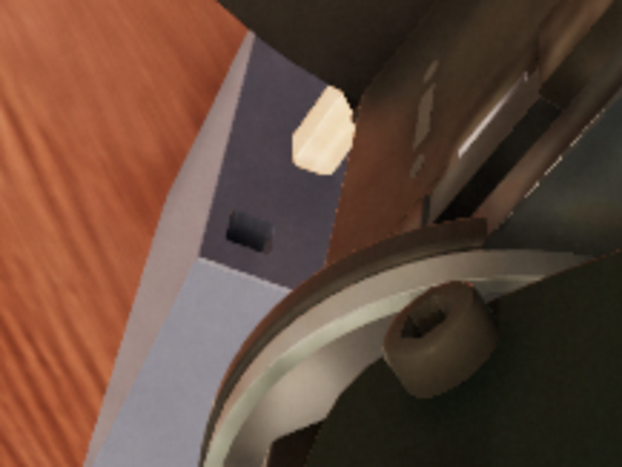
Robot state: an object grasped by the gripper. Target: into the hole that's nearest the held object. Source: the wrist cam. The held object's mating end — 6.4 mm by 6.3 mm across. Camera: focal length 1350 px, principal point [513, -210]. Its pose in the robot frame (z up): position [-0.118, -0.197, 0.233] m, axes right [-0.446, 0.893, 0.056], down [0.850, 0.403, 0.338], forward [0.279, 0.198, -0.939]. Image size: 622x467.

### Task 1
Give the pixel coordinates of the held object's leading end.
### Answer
[309, 158]
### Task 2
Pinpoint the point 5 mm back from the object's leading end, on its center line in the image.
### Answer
[327, 134]
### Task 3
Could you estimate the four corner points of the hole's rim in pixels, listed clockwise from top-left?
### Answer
[232, 208], [275, 224], [270, 255], [225, 239]
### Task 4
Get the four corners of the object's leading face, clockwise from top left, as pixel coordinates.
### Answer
[291, 137], [327, 152], [328, 179], [290, 164]
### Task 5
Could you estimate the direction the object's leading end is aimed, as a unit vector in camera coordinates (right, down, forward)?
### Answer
[-0.55, 0.78, 0.30]
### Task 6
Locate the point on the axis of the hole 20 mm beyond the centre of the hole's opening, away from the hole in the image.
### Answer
[305, 125]
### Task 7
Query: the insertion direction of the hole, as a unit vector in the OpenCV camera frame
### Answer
[-0.45, 0.85, 0.28]
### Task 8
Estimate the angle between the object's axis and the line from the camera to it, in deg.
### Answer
56°
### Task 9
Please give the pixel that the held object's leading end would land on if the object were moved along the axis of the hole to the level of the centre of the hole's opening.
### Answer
[273, 228]
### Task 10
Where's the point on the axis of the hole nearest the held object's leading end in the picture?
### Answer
[287, 160]
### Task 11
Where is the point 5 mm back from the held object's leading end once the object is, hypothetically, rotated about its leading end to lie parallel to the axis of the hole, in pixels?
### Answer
[323, 131]
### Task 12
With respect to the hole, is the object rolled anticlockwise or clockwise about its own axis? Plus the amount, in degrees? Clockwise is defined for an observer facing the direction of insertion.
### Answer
anticlockwise, 8°
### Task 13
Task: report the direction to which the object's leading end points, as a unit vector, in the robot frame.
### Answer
[0.99, -0.12, -0.04]
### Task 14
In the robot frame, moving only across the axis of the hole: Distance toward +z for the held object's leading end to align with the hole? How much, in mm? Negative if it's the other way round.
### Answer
+2
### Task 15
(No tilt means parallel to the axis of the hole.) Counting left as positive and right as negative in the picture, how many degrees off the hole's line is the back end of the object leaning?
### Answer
-7°
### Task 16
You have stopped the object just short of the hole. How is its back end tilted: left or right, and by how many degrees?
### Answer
Right, 7°
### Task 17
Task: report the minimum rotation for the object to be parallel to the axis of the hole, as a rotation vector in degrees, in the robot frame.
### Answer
[0, -3, 7]
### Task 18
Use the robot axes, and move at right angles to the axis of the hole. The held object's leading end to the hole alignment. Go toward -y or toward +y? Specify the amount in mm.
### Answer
-y, 3 mm
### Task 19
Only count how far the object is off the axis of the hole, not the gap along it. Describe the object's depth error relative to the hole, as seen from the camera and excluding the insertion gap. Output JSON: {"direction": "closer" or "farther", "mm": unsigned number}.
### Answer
{"direction": "farther", "mm": 3}
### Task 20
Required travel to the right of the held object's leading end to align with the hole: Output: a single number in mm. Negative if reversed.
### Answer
-3
